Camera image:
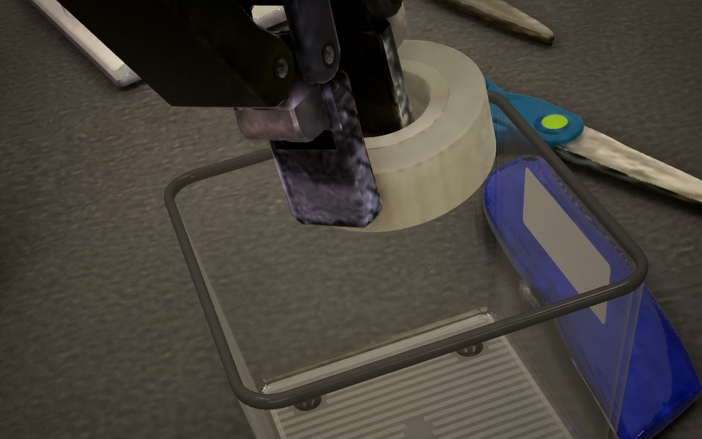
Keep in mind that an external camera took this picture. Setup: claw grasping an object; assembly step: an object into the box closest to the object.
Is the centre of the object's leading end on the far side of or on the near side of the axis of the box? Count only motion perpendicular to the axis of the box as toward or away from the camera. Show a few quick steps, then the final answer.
Lower end at (392, 160), box at (385, 221)
Gap along the axis ≈ 5.3 mm
Pushed straight in, it lands at (394, 177)
Its miss has a component of 41.8 px to the far side
Scale that way ≈ 2.22 px/mm
Offset = 41.8 / 2.22 = 18.8 mm
=> Far side
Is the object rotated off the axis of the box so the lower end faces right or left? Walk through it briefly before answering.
Lower end at (392, 160)
10 mm back along its center line: (384, 130)
If it were straight, that would be at (387, 127)
The difference has a component of 3.0 px left
At about 3.93 px/mm, that's 3.0 / 3.93 = 0.8 mm
Its tail end leans asin(0.8 / 10) = 5° that way, so its lower end points right
=> Right
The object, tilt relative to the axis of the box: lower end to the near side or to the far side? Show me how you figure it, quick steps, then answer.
Lower end at (392, 160)
10 mm back along its center line: (384, 130)
If it were straight, that would be at (387, 127)
The difference has a component of 2.1 px to the near side
At about 2.06 px/mm, that's 2.1 / 2.06 = 1.0 mm
Its tail end leans asin(1.0 / 10) = 6° that way, so its lower end points to the far side
=> Far side
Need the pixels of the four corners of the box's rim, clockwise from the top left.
(165, 180), (487, 85), (651, 269), (247, 402)
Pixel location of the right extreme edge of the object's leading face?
(495, 137)
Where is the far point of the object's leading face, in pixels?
(381, 99)
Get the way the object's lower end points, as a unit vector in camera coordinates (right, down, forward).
[0.21, 0.73, 0.65]
